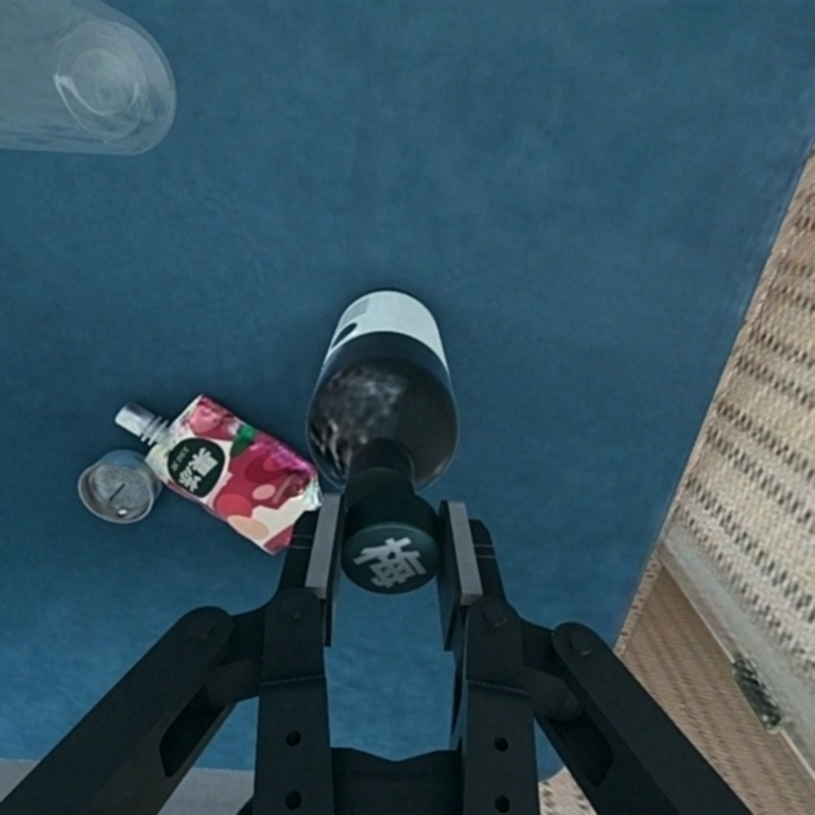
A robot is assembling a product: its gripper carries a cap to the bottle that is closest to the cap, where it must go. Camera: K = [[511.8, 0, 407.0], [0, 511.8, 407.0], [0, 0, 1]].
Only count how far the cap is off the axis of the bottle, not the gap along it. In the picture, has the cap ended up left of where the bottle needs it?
No
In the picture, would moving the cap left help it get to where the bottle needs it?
Yes
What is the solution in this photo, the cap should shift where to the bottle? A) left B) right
A
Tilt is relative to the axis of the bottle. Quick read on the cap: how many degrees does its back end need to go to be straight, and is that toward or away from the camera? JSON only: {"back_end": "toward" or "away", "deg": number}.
{"back_end": "toward", "deg": 6}
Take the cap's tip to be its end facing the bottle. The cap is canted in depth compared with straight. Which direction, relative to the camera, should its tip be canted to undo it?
Away from the camera
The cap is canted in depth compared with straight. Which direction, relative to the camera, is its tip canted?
Toward the camera
